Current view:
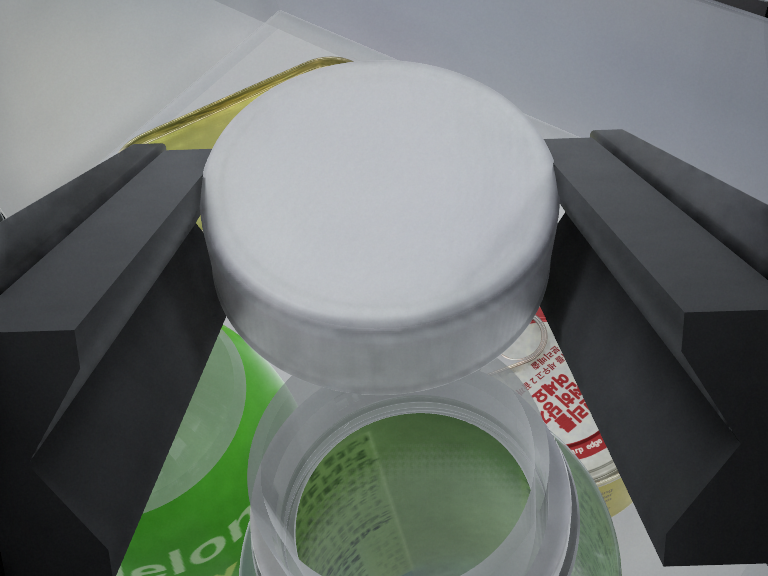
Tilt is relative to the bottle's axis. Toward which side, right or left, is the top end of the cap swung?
right
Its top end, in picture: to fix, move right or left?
left
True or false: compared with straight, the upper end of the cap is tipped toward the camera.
True
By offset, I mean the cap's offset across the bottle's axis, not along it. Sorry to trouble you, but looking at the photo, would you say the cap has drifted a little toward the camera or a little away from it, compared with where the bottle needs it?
away
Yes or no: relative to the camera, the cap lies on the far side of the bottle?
Yes
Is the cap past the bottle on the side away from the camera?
Yes
